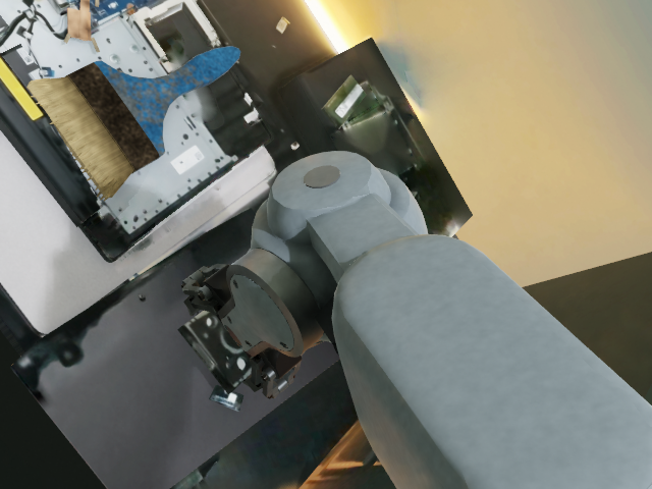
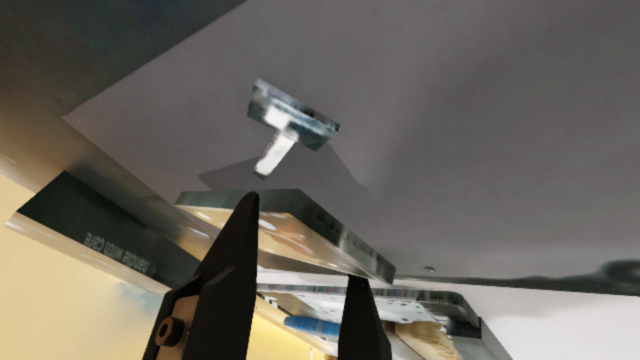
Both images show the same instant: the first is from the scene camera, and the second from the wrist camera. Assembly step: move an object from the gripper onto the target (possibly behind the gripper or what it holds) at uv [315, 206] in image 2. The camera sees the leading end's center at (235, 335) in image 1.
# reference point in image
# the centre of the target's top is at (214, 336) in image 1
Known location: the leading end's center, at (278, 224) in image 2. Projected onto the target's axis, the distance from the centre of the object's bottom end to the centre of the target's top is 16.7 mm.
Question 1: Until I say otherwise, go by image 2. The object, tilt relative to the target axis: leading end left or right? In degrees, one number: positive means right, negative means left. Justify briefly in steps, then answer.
Leading end at (278, 224)
10 mm back along its center line: (269, 244)
If it were straight, that would be at (269, 243)
The difference has a component of 0.0 px left
At about 2.17 px/mm, that's 0.0 / 2.17 = 0.0 mm
Its tail end leans asin(0.0 / 10) = 0° that way
Answer: 0
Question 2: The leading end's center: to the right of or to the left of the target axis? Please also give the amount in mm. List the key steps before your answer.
Leading end at (278, 224), target at (315, 206)
Gap along the axis ≈ 16.7 mm
Pushed straight on, it lands at (290, 197)
Its miss has a component of 26.7 px left
Scale that way ≈ 1.94 px/mm
Offset = 26.7 / 1.94 = 13.8 mm
Answer: 13.8 mm left
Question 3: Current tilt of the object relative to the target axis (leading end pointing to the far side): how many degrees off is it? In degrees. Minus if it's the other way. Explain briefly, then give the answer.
If it were straight, the object would be seen about 65° from end-on
It's seen about 78° from end-on
Its tail end leans 78 - 65 = 13° to the far side, so its leading end points to the near side
Answer: -13
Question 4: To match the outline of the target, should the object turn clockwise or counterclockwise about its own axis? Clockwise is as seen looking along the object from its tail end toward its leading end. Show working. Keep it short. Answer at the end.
Across its leading end, its midline runs from (218, 187) to (320, 251)
Matched to the target, that would run from (222, 187) to (316, 250)
So it's rolled about 4° counterclockwise
Answer: Clockwise
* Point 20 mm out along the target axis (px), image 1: (223, 332)
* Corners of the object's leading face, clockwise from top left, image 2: (173, 186), (300, 189), (396, 267), (269, 240)
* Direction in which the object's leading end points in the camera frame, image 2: [0.34, -0.85, 0.40]
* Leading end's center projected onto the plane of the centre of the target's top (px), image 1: (227, 338)
